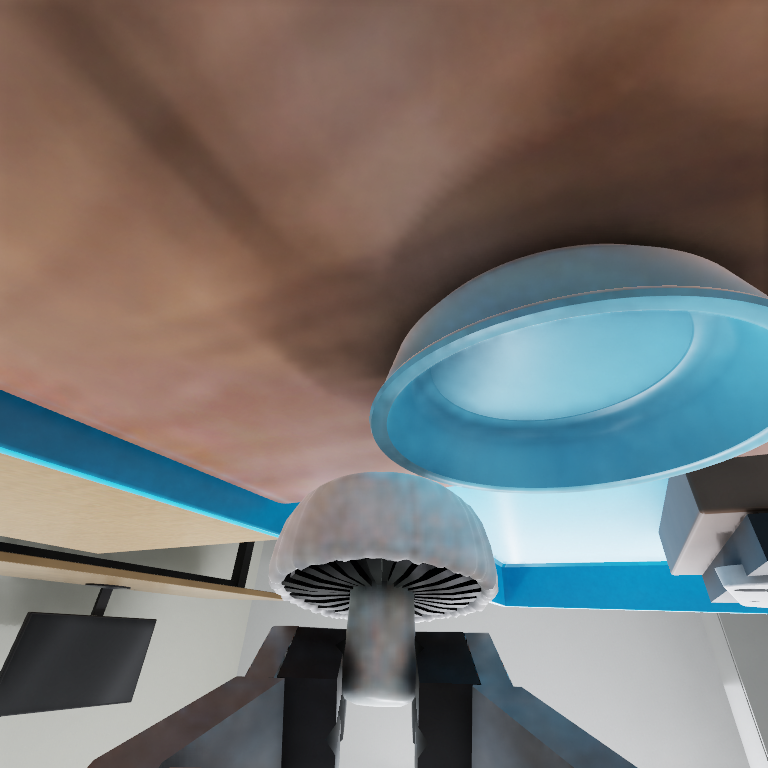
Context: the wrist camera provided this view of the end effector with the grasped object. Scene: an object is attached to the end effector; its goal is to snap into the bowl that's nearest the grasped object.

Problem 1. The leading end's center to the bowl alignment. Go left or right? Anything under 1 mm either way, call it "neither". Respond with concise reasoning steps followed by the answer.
Leading end at [385, 506], bowl at [563, 435]
Gap along the axis ≈ 8.2 mm
Pushed straight in, it lands at [387, 473]
Its miss has a component of 175.3 px left
Scale that way ≈ 4.73 px/mm
Offset = 175.3 / 4.73 = 37.1 mm
Final answer: right

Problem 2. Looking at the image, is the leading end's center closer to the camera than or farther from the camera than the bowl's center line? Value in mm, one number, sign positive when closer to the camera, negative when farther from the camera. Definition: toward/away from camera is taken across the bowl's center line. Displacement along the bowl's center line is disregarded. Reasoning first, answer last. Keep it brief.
Leading end at [385, 506], bowl at [563, 435]
Gap along the axis ≈ 8.2 mm
Pushed straight in, it lands at [387, 473]
Its miss has a component of 32.8 px farther from the camera
Scale that way ≈ 1.76 px/mm
Offset = 32.8 / 1.76 = 18.6 mm
Final answer: -18.6

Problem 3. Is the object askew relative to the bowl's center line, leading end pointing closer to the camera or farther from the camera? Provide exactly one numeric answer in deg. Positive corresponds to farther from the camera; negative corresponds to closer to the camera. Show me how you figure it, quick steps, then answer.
If it were straight, the object would be seen about 75° from end-on
It's seen about 64° from end-on
Its rear end leans 75 - 64 = 11° closer to the camera, so its leading end points farther from the camera
Final answer: 11

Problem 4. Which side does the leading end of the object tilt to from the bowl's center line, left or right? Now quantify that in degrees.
3 deg left

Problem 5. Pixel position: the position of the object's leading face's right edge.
[463, 503]

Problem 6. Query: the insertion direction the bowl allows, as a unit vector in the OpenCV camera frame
[0.05, -0.84, 0.53]

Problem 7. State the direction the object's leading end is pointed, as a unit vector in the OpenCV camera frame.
[0.04, -0.73, 0.68]

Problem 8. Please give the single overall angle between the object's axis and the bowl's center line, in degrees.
11
